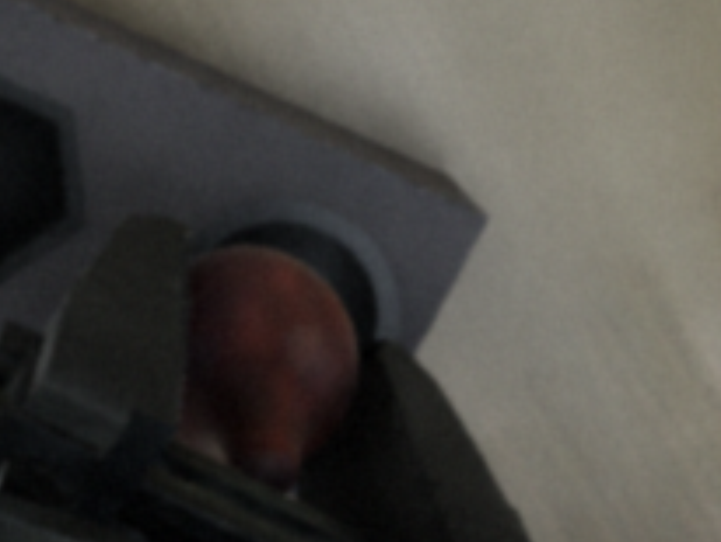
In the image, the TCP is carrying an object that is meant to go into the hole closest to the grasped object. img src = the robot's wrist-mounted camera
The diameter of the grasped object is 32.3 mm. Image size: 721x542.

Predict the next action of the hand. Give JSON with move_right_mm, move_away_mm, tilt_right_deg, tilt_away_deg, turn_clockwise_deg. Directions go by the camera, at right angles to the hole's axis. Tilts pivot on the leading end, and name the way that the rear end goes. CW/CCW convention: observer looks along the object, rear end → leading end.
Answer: {"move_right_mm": 6.4, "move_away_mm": 6.5, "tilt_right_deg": -3, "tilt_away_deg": -8, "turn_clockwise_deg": 0}
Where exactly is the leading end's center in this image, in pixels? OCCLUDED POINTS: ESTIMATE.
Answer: [242, 327]
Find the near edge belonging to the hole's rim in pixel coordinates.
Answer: [272, 221]
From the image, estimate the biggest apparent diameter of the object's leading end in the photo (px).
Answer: 185 px
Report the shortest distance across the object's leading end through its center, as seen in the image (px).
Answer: 165 px
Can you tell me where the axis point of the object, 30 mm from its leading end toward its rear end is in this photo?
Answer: [258, 436]
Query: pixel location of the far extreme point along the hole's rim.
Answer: [286, 405]
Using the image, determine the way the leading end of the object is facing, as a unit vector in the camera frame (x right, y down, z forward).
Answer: [0.02, -0.30, 0.95]
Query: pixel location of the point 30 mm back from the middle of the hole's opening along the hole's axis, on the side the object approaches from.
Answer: [288, 380]
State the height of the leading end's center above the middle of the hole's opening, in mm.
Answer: 23.6 mm
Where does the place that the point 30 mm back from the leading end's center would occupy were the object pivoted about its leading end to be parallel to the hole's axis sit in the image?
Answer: [244, 406]
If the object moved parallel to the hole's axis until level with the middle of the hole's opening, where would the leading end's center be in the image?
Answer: [241, 282]
